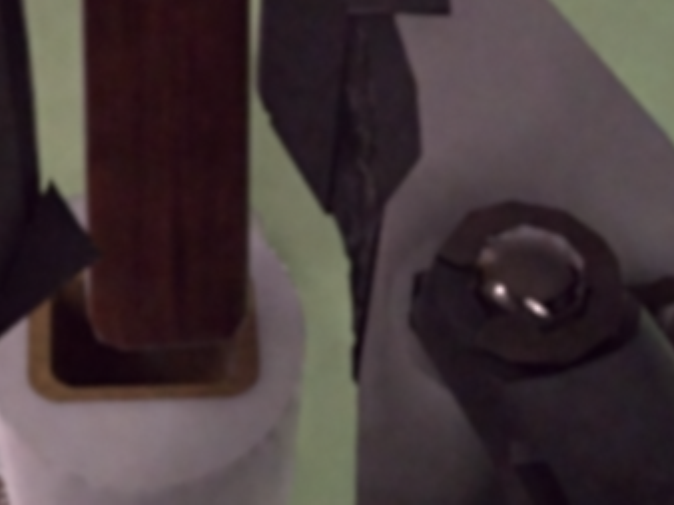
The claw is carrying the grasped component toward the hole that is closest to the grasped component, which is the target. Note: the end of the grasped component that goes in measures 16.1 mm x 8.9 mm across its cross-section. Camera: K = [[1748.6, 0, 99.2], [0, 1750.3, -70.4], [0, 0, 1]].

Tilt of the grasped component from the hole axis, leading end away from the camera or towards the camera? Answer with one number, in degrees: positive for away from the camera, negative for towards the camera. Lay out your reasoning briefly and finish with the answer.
Leading end at [167, 317]
30 mm back along its center line: [165, 118]
If it were straight, that would be at [163, 157]
The difference has a component of 40.9 px away from the camera
At about 9.47 px/mm, that's 40.9 / 9.47 = 4.3 mm
Its tail end leans asin(4.3 / 30) = 8° that way, so its leading end points towards the camera
Answer: -8

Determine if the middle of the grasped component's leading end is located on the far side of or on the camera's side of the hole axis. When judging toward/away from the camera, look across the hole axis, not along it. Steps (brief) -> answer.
Leading end at [167, 317], hole at [142, 330]
Gap along the axis ≈ 12.7 mm
Pushed straight in, it lands at [168, 373]
Its miss has a component of 43.2 px towards the camera
Scale that way ≈ 8.55 px/mm
Offset = 43.2 / 8.55 = 5.1 mm
Answer: Camera's side

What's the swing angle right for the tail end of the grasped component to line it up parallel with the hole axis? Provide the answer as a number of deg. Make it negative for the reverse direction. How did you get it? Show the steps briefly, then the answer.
Leading end at [167, 317]
30 mm back along its center line: [165, 118]
If it were straight, that would be at [163, 157]
The difference has a component of 3.4 px right
At about 11.21 px/mm, that's 3.4 / 11.21 = 0.3 mm
Its tail end leans asin(0.3 / 30) = 1° that way, so its leading end points left
Answer: -1

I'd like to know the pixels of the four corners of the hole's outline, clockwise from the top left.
[49, 279], [231, 273], [239, 384], [49, 389]

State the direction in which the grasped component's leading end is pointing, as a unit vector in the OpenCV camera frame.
[0.03, 0.74, 0.67]

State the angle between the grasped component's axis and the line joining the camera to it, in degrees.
36°

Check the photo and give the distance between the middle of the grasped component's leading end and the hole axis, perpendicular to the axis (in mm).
5.7 mm
